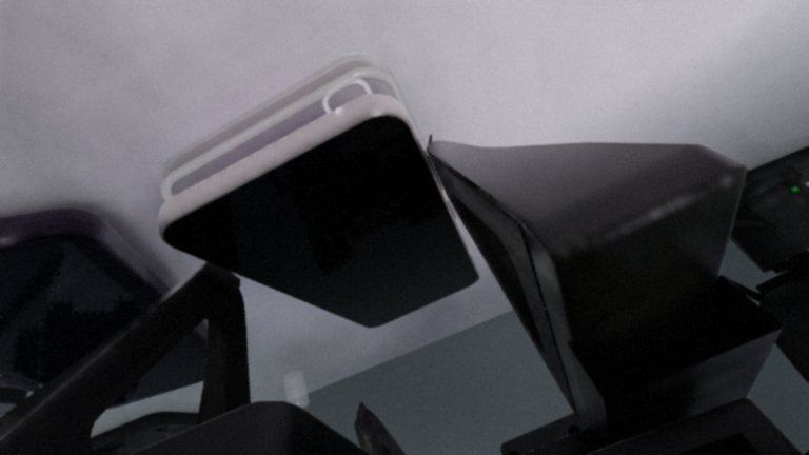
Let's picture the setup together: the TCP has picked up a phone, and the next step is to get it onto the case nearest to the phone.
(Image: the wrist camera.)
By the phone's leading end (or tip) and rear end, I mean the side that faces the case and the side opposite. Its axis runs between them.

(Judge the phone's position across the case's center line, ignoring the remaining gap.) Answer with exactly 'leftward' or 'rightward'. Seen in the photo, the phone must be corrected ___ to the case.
rightward
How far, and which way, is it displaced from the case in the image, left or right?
1.1 mm left
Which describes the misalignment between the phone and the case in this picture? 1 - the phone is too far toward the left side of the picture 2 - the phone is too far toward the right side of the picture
1
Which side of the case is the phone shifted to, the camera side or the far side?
The camera side, 3.9 mm.
